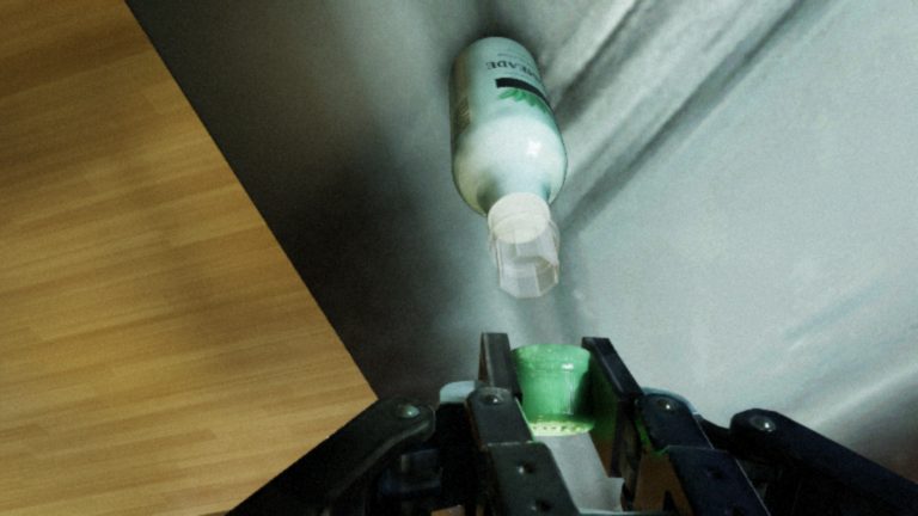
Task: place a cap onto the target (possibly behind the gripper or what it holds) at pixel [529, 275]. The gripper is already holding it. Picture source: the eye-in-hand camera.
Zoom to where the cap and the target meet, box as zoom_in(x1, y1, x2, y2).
zoom_in(440, 150, 750, 460)
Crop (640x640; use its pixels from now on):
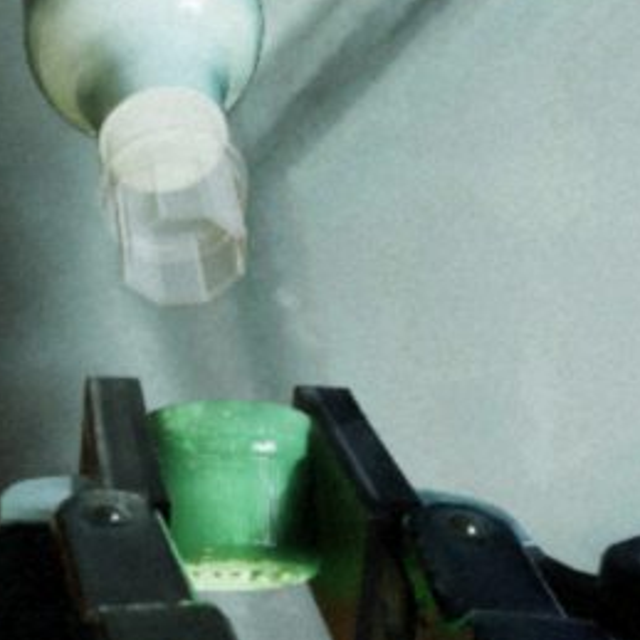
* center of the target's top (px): (184, 259)
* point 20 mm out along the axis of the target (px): (200, 350)
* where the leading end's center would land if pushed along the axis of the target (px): (187, 259)

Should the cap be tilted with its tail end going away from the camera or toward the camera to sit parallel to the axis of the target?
toward
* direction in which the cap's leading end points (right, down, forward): [0.01, -0.90, 0.44]
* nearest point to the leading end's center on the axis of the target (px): (214, 426)
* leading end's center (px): (218, 427)

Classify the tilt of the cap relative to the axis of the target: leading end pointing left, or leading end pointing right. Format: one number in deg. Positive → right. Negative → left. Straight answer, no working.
+6.7
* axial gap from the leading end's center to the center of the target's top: 34.3 mm
